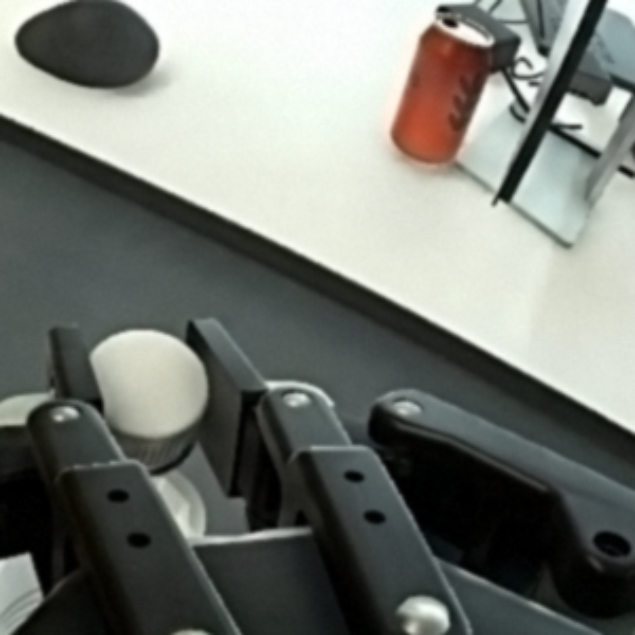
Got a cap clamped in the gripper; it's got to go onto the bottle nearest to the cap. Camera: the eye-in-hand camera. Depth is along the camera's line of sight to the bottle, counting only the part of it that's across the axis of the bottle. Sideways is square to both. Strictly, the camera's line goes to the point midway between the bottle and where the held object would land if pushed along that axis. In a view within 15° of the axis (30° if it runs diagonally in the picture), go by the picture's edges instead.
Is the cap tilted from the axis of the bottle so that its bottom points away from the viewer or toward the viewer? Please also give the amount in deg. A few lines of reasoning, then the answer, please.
If it were straight, the cap would be seen about 38° from end-on
It's seen about 30° from end-on
Its upper end leans 38 - 30 = 8° toward the viewer, so its bottom points away from the viewer
Answer: 8° away
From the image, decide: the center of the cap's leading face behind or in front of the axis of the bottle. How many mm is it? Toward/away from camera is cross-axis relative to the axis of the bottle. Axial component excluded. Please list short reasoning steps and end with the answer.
Bottom at [135, 421], bottle at [143, 513]
Gap along the axis ≈ 13.5 mm
Pushed straight on, it lands at [124, 456]
Its miss has a component of 48.3 px away from the viewer
Scale that way ≈ 3.79 px/mm
Offset = 48.3 / 3.79 = 12.7 mm
Answer: 12.7 mm behind
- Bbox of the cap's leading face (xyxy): [71, 366, 198, 479]
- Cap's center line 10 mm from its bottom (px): [142, 397]
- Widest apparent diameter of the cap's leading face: 129 px
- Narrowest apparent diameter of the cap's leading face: 112 px
